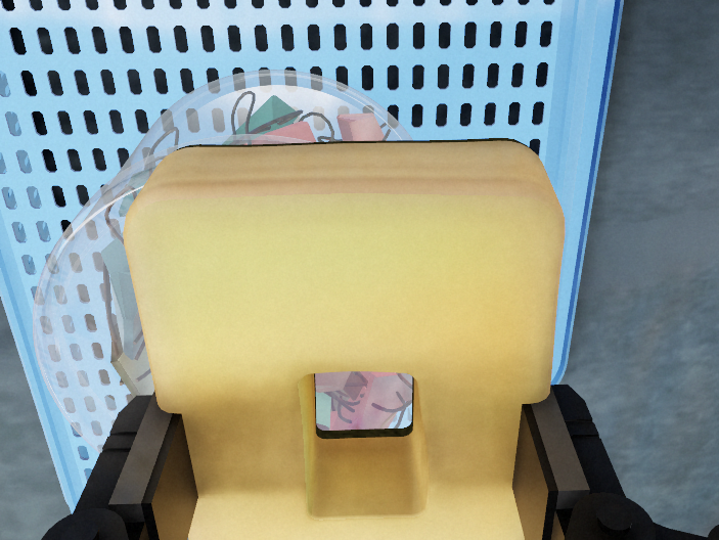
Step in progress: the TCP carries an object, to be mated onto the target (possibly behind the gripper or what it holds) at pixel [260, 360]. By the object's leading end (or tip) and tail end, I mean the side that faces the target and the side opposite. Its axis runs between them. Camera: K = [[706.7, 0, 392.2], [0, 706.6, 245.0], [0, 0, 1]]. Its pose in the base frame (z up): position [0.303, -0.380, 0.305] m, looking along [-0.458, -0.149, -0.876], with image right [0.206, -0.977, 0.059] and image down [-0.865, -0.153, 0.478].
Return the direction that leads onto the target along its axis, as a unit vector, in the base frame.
[0.00, 0.00, -1.00]

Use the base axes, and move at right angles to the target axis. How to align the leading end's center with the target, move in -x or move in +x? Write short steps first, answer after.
Move right ≈ -21.6 mm, along [0.09, -1.00, 0.00]
Move away from the camera ≈ 1.5 mm, along [-1.00, -0.09, 0.00]
x: -21.6 × 0.09 + 1.5 × -1.0 = -3.4 mm
So: -x

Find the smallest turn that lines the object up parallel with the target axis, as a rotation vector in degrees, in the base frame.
[1, 2, 0]

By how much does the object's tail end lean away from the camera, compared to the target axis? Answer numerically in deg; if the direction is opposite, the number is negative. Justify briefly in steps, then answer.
If it were straight, the object would be seen about 39° from end-on
It's seen about 40° from end-on
Its tail end leans 40 - 39 = 1° away from the camera, so its leading end points toward the camera
So: 1

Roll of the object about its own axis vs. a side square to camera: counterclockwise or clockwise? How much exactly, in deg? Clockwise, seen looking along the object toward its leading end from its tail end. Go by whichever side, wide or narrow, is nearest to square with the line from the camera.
Counterclockwise, 2°

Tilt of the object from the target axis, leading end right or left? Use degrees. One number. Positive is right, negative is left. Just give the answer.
1

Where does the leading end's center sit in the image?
[356, 371]

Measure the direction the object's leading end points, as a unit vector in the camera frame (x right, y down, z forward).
[-0.04, -0.50, 0.86]

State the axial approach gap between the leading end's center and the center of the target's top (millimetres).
4.2 mm

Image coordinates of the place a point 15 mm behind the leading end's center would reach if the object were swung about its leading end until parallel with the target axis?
[357, 418]

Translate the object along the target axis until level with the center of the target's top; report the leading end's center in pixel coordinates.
[356, 360]
